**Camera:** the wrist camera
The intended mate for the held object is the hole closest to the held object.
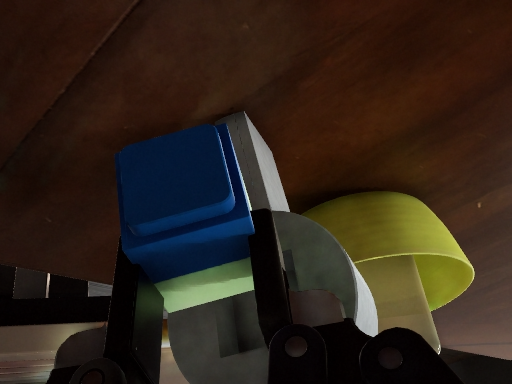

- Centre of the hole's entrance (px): (256, 302)
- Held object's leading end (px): (210, 253)
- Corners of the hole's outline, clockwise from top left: (211, 273), (291, 248), (308, 335), (220, 358)
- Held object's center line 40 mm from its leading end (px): (175, 178)
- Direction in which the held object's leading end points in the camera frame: [0.16, 0.57, 0.81]
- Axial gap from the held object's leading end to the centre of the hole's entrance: 34.2 mm
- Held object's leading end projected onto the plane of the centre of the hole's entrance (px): (251, 287)
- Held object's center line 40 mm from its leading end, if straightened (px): (142, 197)

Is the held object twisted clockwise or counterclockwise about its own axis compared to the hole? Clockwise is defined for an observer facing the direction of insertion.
Counterclockwise

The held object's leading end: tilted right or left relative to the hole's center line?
Left

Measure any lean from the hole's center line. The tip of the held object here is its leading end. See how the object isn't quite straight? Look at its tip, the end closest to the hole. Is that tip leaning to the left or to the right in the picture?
Left

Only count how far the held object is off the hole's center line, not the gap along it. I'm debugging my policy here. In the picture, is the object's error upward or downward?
Upward

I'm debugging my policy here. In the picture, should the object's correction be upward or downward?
Downward

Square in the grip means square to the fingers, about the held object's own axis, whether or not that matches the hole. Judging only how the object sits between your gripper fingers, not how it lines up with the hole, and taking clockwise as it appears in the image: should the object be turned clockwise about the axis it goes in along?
Yes

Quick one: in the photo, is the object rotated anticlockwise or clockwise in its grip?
It's rotated anticlockwise in its grip.

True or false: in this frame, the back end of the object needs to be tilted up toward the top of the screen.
False
